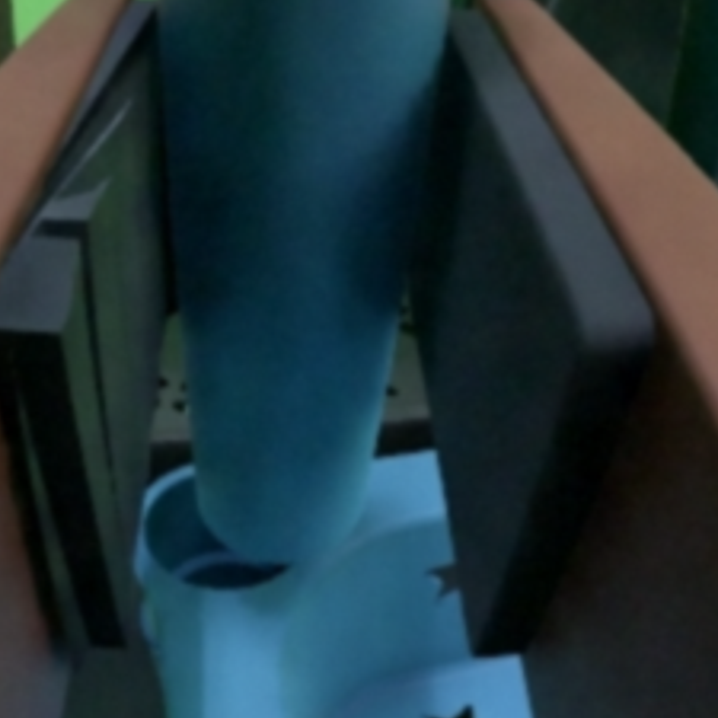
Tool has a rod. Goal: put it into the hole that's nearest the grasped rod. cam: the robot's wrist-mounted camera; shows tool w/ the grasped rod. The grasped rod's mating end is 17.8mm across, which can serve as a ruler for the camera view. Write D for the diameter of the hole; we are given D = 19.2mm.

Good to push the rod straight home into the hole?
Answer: No. Swing the rod's back end 8° further from the camera, pivoting on its lower end. Shift the rod 6.2 mm to the left and 5.3 mm further from the camera. Then push it straight in.
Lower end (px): (280, 499)
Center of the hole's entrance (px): (225, 525)
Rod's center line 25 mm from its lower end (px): (287, 341)
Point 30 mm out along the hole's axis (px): (218, 330)
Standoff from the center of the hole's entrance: 10.6 mm
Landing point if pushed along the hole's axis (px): (278, 558)
